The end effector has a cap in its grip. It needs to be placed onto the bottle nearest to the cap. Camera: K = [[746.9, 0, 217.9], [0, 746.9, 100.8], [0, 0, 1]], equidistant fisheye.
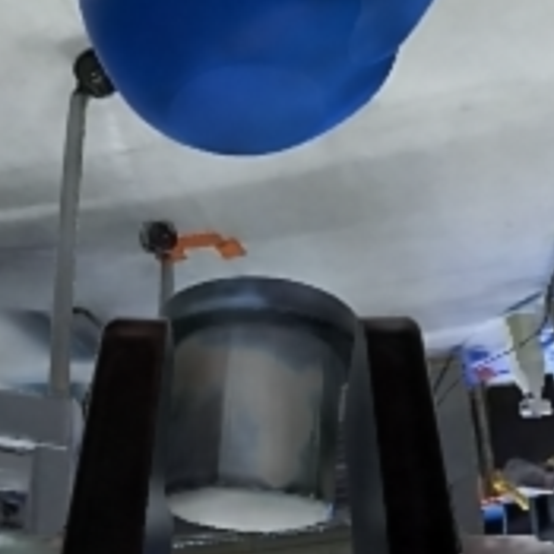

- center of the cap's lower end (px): (258, 331)
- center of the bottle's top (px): (249, 113)
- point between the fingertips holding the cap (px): (261, 365)
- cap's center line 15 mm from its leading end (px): (250, 440)
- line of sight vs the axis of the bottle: 53 degrees
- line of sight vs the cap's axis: 60 degrees
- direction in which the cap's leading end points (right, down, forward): [0.09, -0.68, 0.73]
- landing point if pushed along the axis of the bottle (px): (250, 120)
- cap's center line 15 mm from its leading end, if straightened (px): (262, 446)
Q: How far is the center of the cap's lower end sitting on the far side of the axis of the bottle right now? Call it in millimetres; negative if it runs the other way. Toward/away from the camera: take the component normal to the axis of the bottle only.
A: +1.6
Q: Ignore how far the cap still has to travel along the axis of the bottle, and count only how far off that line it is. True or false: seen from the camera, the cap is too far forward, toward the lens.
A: False
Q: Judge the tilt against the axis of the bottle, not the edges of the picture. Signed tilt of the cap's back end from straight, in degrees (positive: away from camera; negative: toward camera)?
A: -10°
